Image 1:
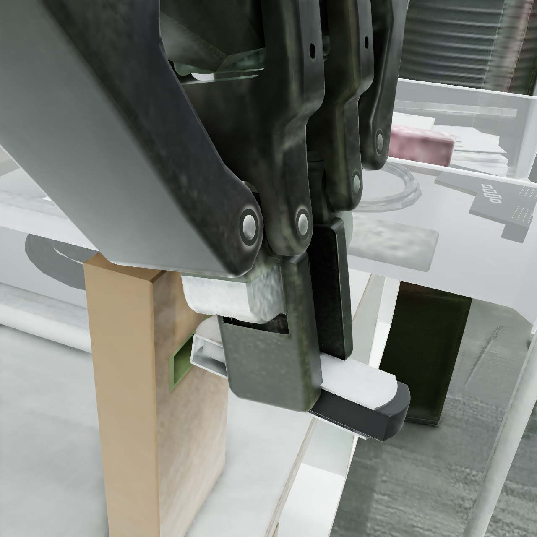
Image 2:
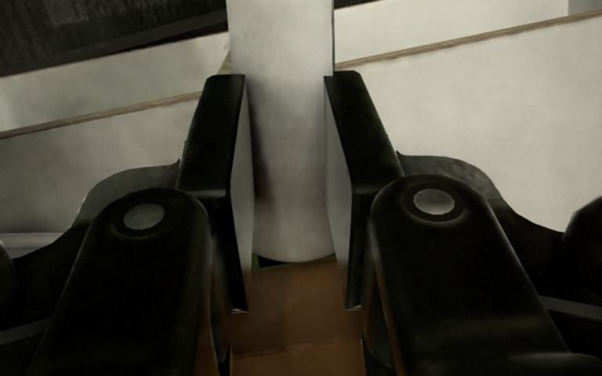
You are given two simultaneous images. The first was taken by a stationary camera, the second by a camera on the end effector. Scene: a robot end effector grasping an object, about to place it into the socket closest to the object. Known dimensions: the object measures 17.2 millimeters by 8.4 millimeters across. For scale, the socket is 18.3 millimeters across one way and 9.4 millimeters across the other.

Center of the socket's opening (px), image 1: x=190, y=351
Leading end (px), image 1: x=198, y=331
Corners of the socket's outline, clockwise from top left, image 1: x=206, y=319, x=206, y=346, x=174, y=385, x=173, y=356
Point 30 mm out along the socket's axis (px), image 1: x=296, y=383
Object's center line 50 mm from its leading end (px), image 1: x=379, y=406
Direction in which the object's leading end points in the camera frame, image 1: [-0.88, -0.30, 0.37]
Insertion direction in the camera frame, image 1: [-0.93, -0.23, 0.28]
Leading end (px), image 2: x=296, y=258
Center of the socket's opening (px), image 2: x=295, y=250
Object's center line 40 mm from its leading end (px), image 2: x=286, y=58
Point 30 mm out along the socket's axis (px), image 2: x=271, y=119
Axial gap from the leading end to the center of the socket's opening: 2.1 mm
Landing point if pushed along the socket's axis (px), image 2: x=297, y=267
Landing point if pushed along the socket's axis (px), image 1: x=191, y=329
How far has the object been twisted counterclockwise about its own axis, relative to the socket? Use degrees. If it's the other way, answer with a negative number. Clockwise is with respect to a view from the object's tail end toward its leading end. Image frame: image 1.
-10
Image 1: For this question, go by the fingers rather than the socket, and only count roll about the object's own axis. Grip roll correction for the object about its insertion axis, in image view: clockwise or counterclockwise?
counterclockwise
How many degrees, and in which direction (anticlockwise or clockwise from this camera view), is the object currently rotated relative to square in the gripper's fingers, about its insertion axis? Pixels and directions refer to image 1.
9°, clockwise
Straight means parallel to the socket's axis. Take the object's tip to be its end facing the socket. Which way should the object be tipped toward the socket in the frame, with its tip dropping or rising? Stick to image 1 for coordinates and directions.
dropping
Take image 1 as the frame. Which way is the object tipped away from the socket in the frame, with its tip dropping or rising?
rising
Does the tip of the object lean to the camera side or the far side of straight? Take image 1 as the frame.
It leans to the far side, by 4°.
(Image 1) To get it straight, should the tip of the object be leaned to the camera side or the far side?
Lean it 4° to the camera side.
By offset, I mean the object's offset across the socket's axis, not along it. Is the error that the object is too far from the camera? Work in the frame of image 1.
No
